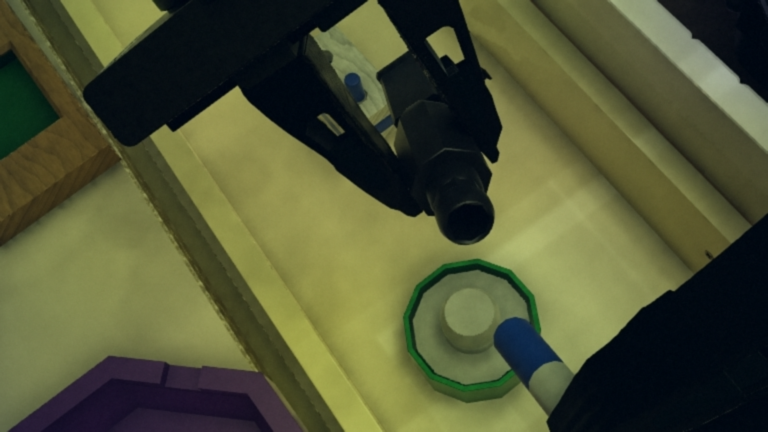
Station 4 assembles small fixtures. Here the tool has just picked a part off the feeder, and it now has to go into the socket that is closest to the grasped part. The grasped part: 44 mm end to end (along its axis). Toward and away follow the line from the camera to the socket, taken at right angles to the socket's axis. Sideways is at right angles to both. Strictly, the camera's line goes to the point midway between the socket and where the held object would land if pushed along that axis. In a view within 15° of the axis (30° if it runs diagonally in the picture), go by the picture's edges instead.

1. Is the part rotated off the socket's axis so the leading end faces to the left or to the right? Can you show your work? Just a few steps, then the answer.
Leading end at x=510, y=333
20 mm back along its center line: x=556, y=389
If it were straight, that would be at x=539, y=400
The difference has a component of 20.4 px to the right
At about 5.3 px/mm, that's 20.4 / 5.3 = 3.8 mm
Its rear end leans asin(3.8 / 20) = 11° that way, so its leading end points to the left
Answer: Left
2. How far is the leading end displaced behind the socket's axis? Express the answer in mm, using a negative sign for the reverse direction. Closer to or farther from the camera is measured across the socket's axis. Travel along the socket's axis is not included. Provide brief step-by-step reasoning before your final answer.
Leading end at x=510, y=333, socket at x=468, y=223
Gap along the axis ≈ 34.9 mm
Pushed straight in, it lands at x=470, y=240
Its miss has a component of 16.6 px away from the viewer
Scale that way ≈ 3.38 px/mm
Offset = 16.6 / 3.38 = 4.9 mm
Answer: 4.9
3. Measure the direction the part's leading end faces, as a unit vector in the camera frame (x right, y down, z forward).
[-0.32, -0.43, 0.85]
